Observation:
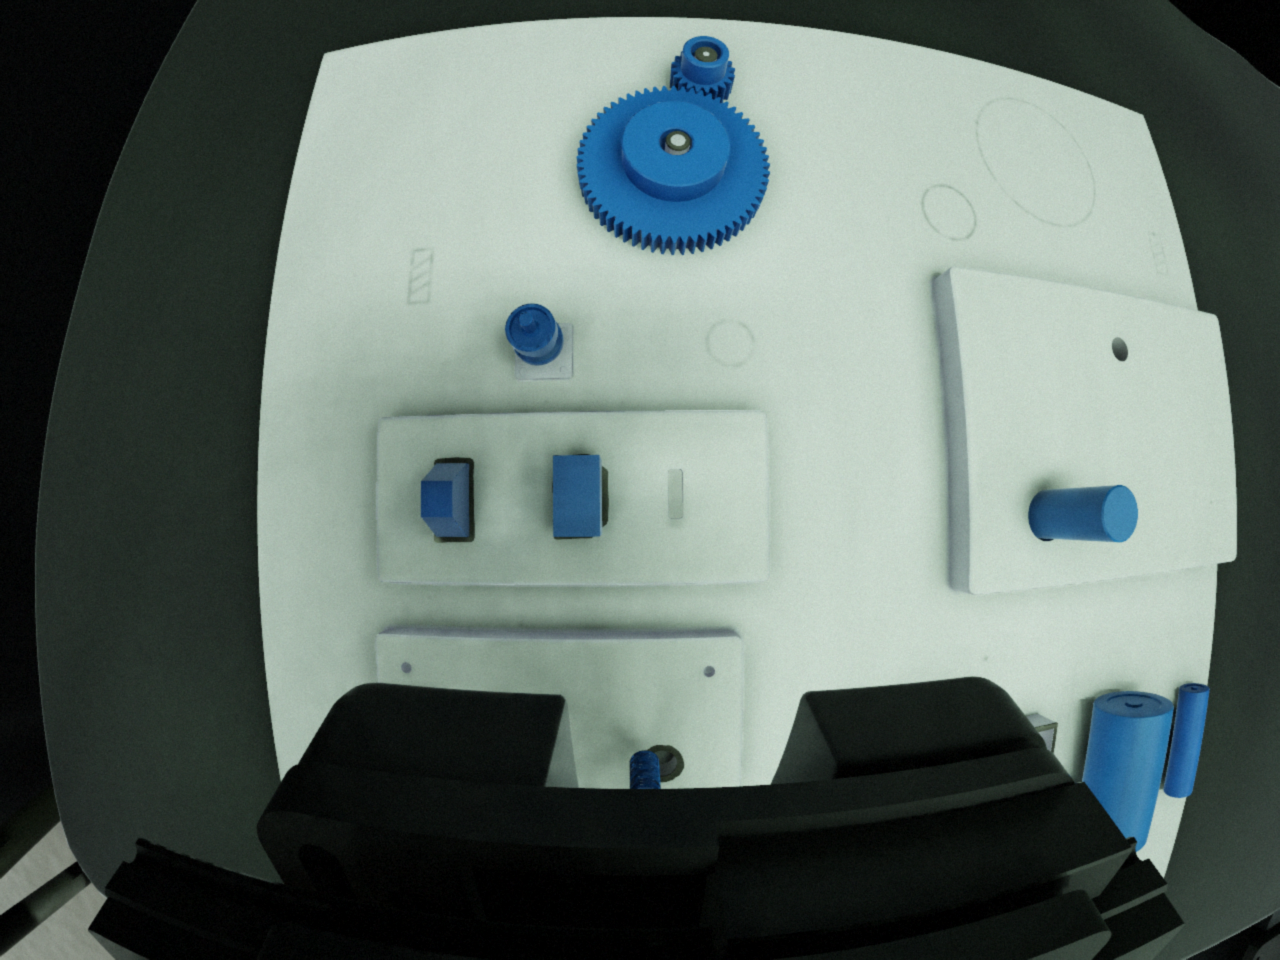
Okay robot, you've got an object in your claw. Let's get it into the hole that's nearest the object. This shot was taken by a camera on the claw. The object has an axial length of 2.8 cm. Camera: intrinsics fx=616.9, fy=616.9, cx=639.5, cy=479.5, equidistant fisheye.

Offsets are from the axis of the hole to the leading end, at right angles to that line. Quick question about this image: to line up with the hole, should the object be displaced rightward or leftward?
It should be displaced rightward.

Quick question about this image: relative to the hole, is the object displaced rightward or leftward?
It's displaced leftward.

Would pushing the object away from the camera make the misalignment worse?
No

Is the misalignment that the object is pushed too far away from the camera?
No

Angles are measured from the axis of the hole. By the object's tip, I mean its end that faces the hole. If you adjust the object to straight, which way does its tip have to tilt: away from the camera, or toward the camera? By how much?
Away from the camera, 13 degrees
